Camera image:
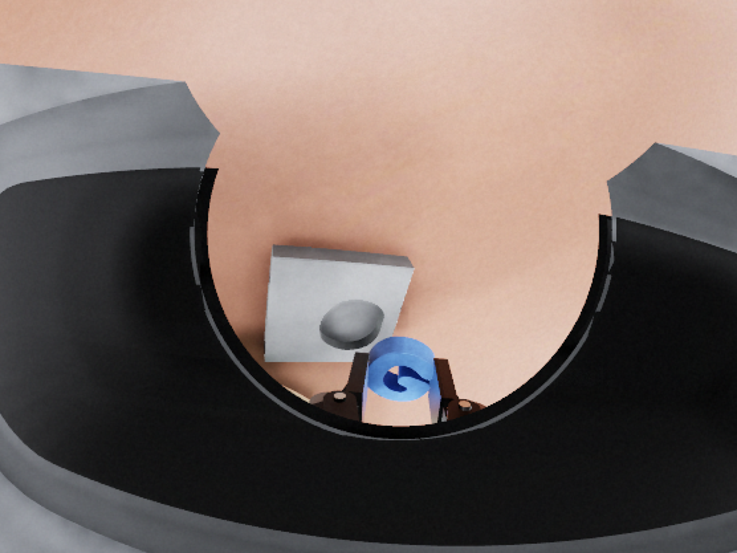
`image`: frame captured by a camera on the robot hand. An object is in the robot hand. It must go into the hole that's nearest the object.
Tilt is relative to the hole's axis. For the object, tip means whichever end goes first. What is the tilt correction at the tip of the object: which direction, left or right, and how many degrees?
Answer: Left, 17°
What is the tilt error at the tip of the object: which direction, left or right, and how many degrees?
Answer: Right, 17°
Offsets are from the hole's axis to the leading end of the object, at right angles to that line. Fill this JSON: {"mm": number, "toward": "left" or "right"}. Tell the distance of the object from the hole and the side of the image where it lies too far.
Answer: {"mm": 17.0, "toward": "right"}
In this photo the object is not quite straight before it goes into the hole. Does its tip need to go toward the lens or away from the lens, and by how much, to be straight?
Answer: Toward the lens, 7°
